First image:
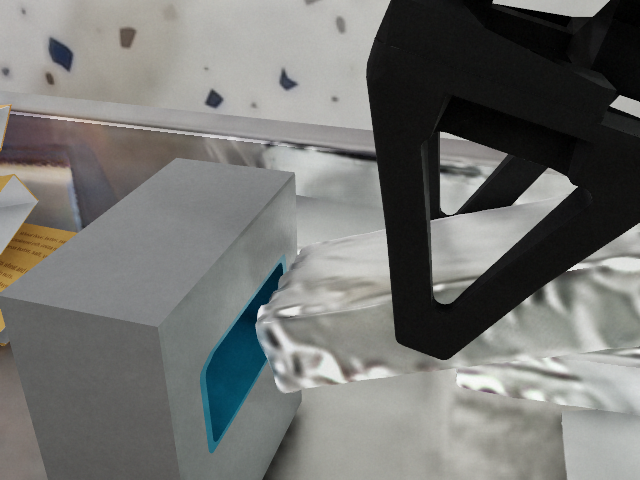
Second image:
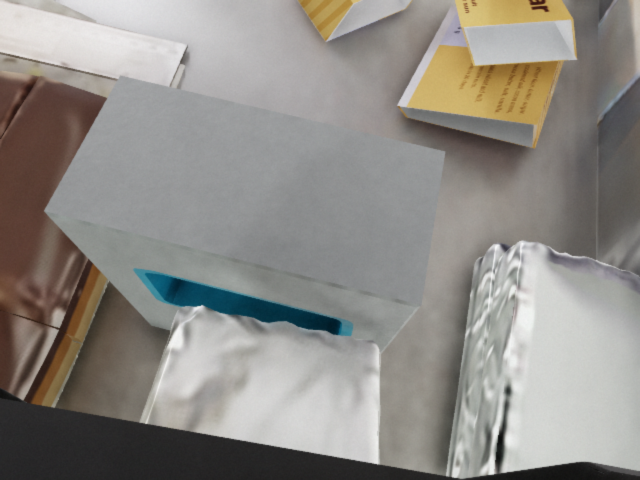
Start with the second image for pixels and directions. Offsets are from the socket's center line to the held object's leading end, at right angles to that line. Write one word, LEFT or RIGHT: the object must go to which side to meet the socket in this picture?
LEFT

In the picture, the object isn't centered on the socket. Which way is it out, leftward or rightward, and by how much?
Rightward, 11 mm

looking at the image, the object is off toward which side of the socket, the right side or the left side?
the right side

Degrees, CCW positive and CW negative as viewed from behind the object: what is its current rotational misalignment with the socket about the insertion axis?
-6°

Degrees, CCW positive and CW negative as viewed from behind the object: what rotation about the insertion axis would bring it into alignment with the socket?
6°

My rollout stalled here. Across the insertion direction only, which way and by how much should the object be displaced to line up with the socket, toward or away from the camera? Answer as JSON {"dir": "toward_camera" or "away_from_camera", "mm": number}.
{"dir": "away_from_camera", "mm": 7}

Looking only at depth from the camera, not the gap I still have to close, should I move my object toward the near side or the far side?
Toward the far side.

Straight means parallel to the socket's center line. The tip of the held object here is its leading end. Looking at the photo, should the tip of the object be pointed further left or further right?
It should be pointed further right.

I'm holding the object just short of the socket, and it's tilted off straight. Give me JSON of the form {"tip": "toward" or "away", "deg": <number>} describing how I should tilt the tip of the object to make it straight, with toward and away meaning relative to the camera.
{"tip": "toward", "deg": 18}
